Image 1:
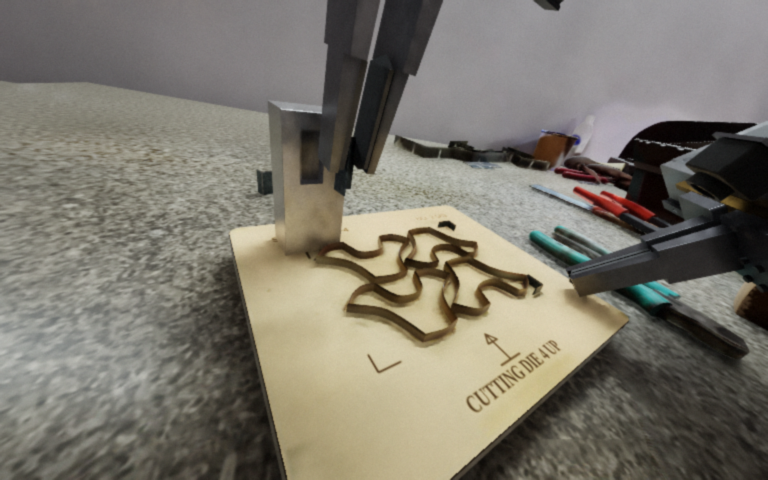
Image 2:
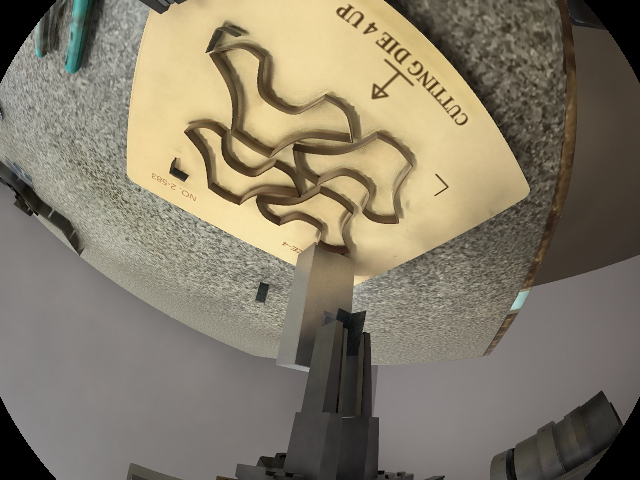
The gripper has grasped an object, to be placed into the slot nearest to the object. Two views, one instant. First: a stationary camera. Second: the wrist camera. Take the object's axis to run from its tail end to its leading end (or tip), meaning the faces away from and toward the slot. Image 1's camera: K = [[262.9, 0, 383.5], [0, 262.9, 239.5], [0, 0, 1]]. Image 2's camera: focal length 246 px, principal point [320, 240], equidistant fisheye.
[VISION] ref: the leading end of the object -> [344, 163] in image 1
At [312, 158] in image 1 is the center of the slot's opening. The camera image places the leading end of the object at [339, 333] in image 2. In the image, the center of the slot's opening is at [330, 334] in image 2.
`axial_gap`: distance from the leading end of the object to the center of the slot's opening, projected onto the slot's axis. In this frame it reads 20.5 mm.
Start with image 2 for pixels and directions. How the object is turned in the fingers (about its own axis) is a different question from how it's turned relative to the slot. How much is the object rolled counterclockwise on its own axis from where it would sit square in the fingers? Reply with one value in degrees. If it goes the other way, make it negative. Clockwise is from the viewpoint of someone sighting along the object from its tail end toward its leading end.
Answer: 0
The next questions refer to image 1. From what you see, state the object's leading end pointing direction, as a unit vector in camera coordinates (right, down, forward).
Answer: [-0.55, -0.44, 0.71]
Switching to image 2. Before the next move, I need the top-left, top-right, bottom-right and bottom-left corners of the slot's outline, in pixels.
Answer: [324, 310], [340, 316], [335, 359], [318, 355]
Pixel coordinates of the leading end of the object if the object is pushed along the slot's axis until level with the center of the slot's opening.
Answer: [318, 337]
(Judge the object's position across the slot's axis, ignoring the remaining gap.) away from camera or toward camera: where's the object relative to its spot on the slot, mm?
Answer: toward camera, 9.1 mm
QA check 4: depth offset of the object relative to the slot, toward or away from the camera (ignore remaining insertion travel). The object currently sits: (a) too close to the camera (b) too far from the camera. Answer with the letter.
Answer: a
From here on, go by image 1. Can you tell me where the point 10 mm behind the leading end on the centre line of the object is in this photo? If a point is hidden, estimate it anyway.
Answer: [354, 168]
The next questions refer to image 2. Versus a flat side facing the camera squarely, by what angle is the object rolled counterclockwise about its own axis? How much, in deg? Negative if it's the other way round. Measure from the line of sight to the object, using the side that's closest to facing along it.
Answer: -23
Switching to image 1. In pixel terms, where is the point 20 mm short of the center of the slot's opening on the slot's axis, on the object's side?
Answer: [327, 171]
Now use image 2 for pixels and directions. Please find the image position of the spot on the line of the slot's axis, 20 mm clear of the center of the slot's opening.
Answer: [352, 329]
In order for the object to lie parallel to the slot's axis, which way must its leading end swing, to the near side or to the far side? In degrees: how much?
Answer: near side, 2°
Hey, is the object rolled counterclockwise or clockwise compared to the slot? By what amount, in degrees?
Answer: clockwise, 5°
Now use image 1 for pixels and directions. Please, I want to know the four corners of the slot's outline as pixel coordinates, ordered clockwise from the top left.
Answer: [300, 129], [325, 130], [322, 183], [300, 184]
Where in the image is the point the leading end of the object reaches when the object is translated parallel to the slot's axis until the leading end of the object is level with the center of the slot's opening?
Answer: [327, 151]
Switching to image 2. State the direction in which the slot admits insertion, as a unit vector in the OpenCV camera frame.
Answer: [-0.56, 0.43, 0.71]
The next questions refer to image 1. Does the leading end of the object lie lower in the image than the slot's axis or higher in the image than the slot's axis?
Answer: higher
